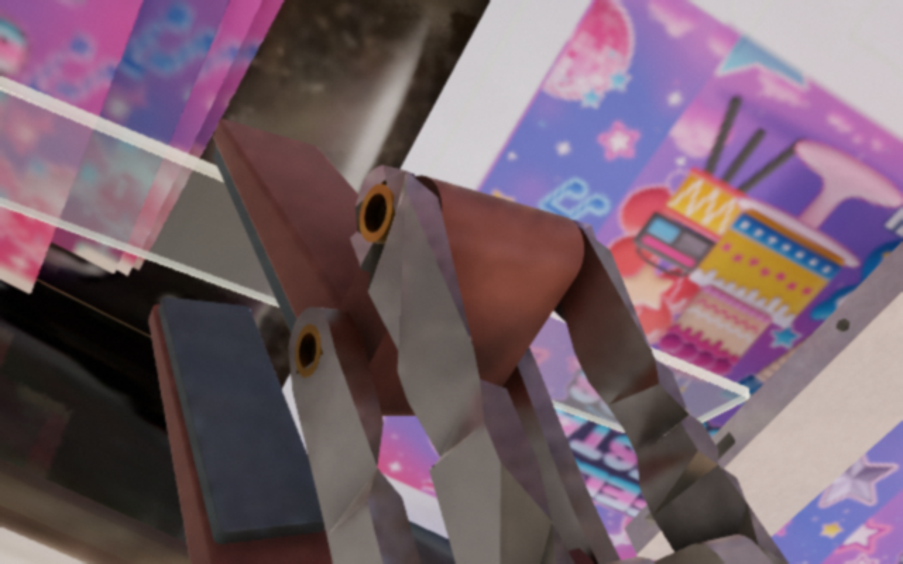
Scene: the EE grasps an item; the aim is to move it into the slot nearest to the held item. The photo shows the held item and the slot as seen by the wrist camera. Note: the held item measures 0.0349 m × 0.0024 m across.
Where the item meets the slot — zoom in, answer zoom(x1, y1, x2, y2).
zoom(410, 174, 800, 564)
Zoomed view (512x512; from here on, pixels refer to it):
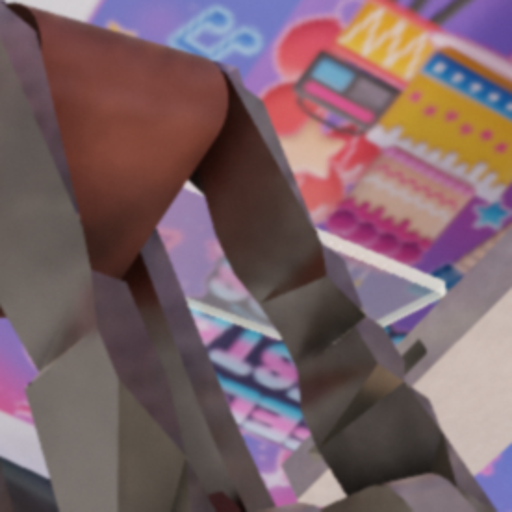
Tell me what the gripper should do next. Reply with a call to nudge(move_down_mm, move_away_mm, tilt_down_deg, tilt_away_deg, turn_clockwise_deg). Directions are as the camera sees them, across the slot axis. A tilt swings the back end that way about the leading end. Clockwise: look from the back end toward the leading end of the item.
nudge(16.8, 2.4, 3, -7, -23)
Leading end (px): (383, 323)
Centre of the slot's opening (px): (365, 404)
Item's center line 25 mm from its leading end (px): (284, 284)
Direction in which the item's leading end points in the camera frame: [0.88, 0.36, 0.29]
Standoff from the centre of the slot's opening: 3 mm
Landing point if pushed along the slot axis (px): (394, 326)
